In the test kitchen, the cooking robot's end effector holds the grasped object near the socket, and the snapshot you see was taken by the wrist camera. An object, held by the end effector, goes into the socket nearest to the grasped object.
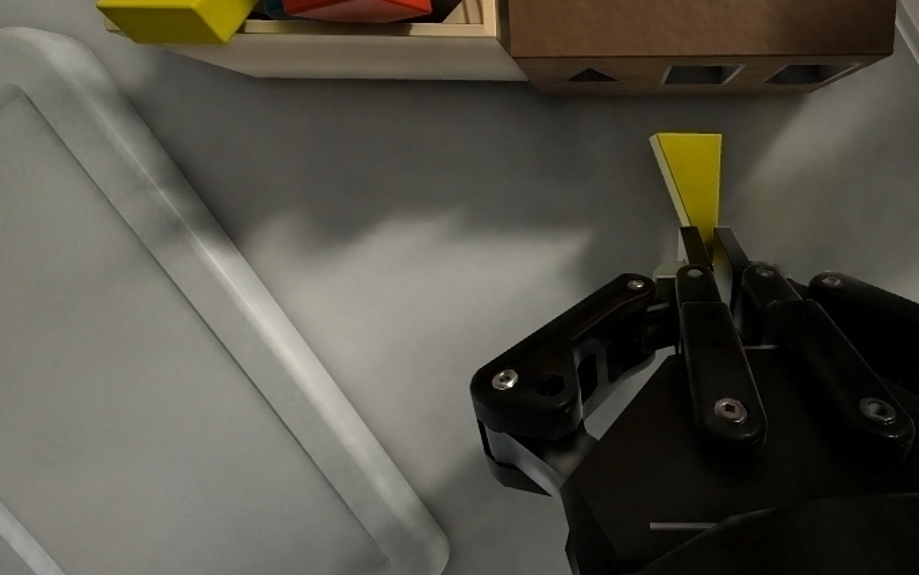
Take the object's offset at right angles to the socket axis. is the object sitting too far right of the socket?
no
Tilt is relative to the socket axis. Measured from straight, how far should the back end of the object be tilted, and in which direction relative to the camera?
2°, toward the camera
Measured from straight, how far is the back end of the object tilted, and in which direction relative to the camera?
2°, away from the camera
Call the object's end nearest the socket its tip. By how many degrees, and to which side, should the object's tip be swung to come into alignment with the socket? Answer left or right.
2 degrees, left
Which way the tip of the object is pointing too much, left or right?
It points too much to the right.
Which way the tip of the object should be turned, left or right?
It should be turned to the left.
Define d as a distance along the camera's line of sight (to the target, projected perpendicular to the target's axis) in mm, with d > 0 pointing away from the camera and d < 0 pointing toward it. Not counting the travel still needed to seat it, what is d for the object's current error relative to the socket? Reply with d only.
-5.6
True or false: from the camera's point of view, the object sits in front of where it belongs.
True
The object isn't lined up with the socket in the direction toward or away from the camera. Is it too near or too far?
Too near
